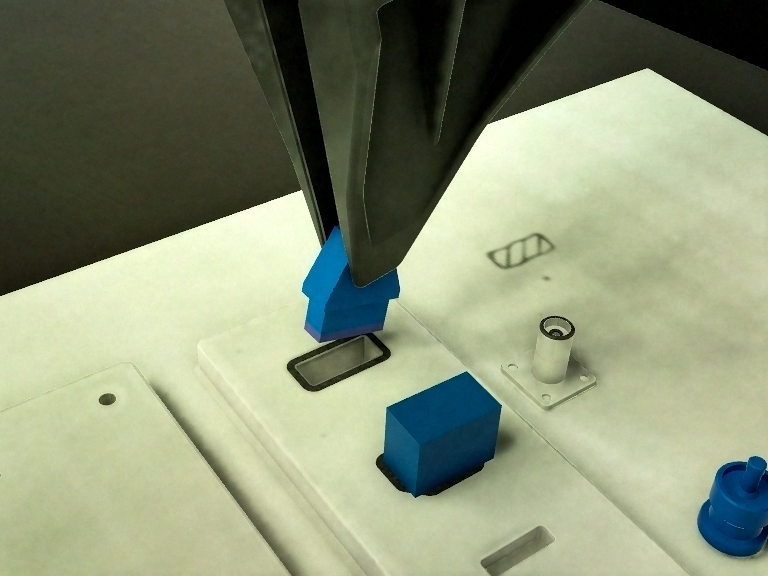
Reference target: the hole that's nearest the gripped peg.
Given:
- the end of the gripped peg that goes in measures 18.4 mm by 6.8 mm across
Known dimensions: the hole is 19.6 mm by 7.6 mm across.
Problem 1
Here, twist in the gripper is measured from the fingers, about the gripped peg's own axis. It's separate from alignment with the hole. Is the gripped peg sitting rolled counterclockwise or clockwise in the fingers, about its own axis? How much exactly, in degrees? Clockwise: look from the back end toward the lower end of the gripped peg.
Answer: 0°
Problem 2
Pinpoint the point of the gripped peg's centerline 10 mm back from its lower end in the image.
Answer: (350, 292)
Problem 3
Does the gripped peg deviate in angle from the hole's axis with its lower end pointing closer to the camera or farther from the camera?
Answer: closer
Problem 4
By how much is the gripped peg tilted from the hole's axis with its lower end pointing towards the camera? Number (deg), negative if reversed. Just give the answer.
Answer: 11
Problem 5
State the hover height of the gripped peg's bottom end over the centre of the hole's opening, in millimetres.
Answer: 6.4 mm
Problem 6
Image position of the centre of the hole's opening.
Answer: (339, 359)
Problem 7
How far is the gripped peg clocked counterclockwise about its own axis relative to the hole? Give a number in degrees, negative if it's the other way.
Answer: -1
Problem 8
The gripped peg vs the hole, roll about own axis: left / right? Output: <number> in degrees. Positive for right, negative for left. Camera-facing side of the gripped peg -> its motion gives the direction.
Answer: -1
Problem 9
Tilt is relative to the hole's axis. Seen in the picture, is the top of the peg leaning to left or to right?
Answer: right
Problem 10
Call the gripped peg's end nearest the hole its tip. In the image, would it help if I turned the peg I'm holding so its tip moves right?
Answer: Yes
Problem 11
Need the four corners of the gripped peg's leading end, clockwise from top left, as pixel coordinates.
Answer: (303, 328), (367, 316), (383, 330), (319, 343)
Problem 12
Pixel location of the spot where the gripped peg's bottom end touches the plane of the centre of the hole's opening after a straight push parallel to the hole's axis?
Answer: (343, 349)
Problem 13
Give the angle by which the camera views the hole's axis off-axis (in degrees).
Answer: 46°
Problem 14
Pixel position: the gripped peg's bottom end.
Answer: (343, 329)
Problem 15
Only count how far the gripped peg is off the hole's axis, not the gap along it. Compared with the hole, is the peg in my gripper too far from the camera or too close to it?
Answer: It's too far from the camera.
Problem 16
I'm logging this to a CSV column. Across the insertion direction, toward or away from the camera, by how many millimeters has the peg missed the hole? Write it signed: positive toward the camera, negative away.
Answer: -3.6
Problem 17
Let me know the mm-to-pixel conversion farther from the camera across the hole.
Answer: 2.9
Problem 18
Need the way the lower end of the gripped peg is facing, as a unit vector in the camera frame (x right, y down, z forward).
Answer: [-0.18, 0.87, 0.46]
